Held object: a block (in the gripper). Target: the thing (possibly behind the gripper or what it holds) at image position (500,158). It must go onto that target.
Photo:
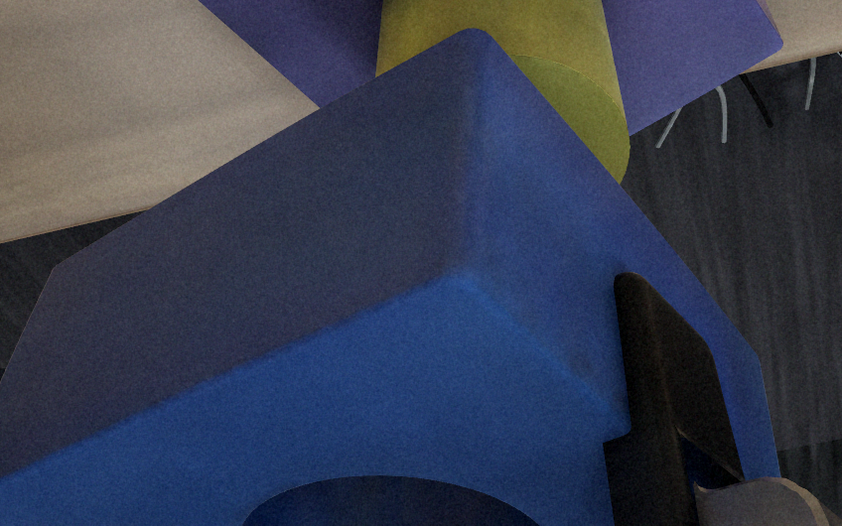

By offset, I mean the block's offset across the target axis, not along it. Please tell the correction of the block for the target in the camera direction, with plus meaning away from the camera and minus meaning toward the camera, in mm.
-16 mm

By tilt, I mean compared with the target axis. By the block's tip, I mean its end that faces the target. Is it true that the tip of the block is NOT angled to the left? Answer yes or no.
yes

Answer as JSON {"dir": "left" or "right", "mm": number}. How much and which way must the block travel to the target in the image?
{"dir": "right", "mm": 13}

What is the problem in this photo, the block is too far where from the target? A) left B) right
A

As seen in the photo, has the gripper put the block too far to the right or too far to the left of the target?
It has put it too far to the left.
